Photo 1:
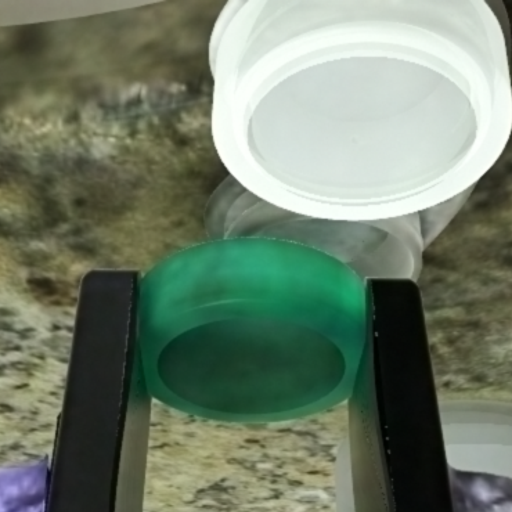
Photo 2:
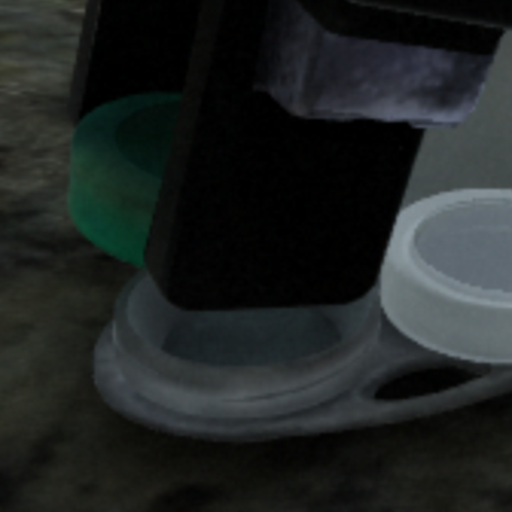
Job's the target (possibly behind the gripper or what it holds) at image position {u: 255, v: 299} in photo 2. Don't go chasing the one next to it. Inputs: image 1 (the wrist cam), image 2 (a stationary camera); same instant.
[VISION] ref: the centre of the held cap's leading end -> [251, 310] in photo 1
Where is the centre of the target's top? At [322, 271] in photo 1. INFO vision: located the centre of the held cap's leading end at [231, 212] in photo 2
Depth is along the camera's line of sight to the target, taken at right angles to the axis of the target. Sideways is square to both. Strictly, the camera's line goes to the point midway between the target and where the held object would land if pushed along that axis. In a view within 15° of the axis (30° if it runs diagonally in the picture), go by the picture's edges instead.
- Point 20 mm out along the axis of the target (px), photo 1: [322, 409]
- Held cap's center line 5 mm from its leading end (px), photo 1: [251, 342]
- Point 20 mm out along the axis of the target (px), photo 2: [254, 150]
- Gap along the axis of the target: 0.65 cm
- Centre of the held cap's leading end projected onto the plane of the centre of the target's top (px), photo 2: [231, 257]
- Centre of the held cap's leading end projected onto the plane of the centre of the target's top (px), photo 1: [253, 267]
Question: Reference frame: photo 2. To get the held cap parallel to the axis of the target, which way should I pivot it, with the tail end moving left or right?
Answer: Left
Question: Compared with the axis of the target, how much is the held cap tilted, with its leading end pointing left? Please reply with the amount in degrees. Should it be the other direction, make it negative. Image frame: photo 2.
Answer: 6
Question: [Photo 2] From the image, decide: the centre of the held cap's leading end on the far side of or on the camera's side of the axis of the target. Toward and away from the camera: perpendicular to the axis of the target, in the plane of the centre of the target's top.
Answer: Far side
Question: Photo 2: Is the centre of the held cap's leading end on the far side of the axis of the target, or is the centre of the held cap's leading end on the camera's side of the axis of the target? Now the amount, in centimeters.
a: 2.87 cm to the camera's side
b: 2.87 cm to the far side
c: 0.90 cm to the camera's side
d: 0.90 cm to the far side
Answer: d
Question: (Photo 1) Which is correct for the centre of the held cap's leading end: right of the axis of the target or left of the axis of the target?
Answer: Left
